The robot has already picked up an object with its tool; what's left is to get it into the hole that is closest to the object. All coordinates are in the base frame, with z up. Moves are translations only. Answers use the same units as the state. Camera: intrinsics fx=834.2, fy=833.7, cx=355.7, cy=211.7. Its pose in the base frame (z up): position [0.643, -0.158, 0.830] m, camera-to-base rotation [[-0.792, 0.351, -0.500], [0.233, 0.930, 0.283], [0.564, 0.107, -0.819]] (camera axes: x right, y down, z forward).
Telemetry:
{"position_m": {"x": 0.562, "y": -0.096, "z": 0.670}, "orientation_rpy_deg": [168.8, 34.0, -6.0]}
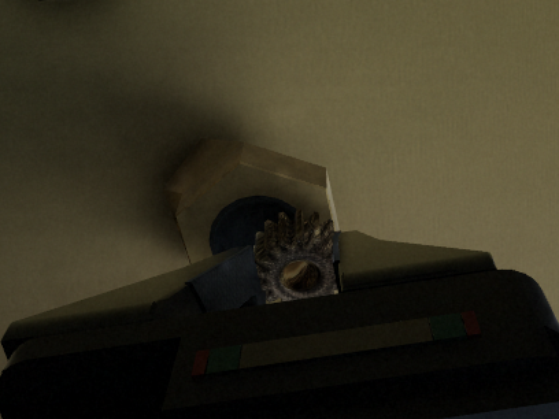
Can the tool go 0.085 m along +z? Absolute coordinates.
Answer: {"x": 0.562, "y": -0.096, "z": 0.755}
